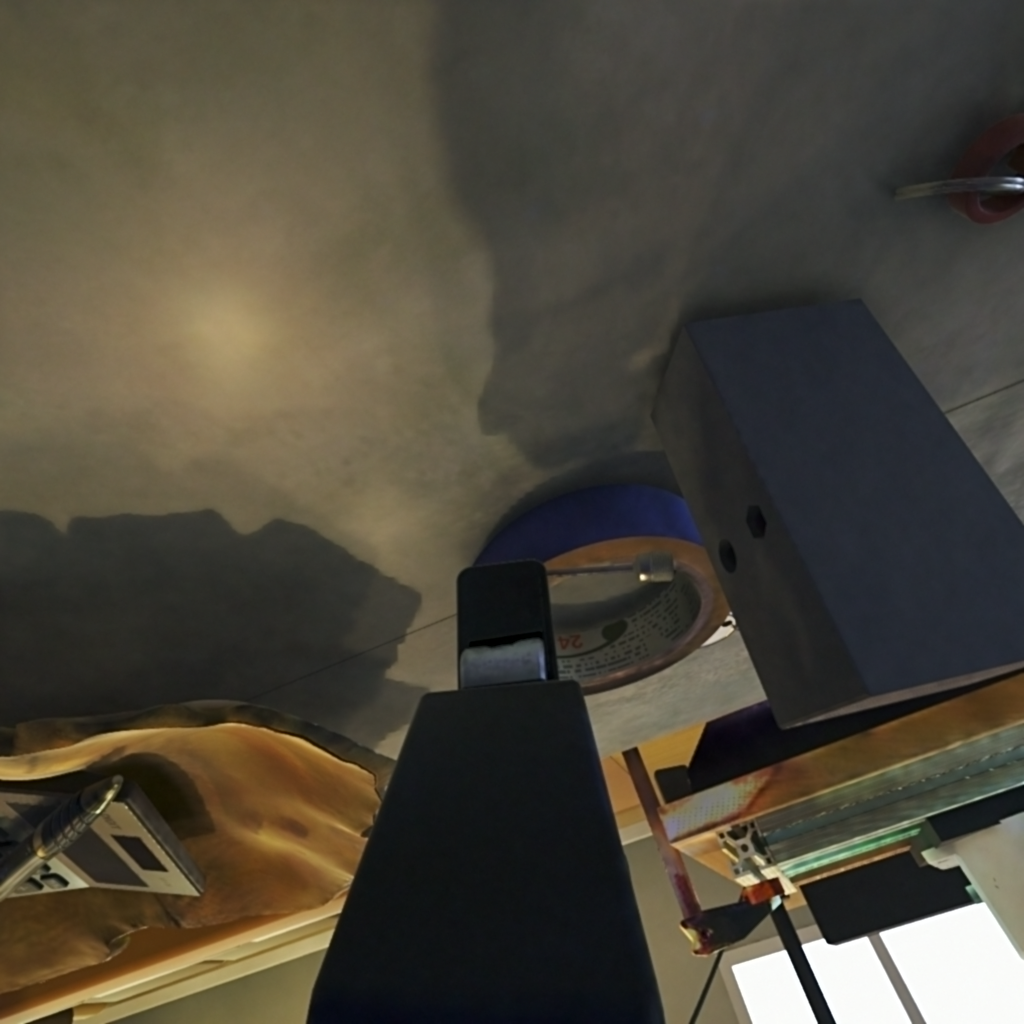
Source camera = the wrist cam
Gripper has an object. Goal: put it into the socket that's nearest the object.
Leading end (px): (671,565)
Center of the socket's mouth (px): (727,556)
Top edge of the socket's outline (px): (723,538)
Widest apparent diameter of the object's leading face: 31 px
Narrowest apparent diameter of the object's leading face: 5 px
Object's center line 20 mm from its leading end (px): (589,570)
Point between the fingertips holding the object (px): (502,574)
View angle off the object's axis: 80 degrees
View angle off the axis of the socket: 64 degrees
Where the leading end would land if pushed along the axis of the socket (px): (717,556)
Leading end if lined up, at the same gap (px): (679,565)
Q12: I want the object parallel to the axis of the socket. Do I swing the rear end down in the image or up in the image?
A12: Down
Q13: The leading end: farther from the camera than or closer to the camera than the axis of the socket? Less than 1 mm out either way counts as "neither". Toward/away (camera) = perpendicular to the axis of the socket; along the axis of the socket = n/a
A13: Farther
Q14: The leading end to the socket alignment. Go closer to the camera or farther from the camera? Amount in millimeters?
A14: 5 mm closer
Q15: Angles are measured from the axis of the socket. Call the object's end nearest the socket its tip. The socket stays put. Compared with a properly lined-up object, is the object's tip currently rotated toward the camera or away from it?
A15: The tip is rotated 11° toward the camera.
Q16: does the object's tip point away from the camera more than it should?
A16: no
